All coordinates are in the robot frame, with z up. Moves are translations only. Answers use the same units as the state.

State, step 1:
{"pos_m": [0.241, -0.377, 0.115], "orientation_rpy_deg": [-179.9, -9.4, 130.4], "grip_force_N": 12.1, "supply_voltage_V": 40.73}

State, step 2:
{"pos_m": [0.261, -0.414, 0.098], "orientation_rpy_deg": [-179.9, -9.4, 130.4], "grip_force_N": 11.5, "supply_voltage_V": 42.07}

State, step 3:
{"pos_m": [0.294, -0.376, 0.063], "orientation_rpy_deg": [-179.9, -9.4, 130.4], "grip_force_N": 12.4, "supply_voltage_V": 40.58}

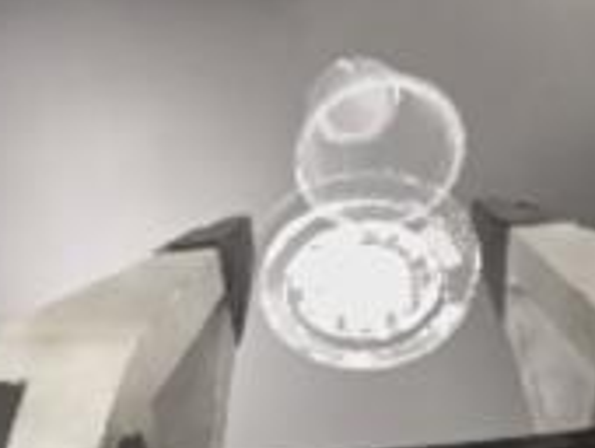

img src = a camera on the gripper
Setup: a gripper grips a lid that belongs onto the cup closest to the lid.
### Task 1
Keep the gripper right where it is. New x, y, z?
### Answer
[0.294, -0.376, 0.063]
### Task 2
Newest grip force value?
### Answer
12.4 N
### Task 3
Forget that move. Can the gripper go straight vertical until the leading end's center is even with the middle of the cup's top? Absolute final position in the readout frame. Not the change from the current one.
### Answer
[0.294, -0.376, 0.024]
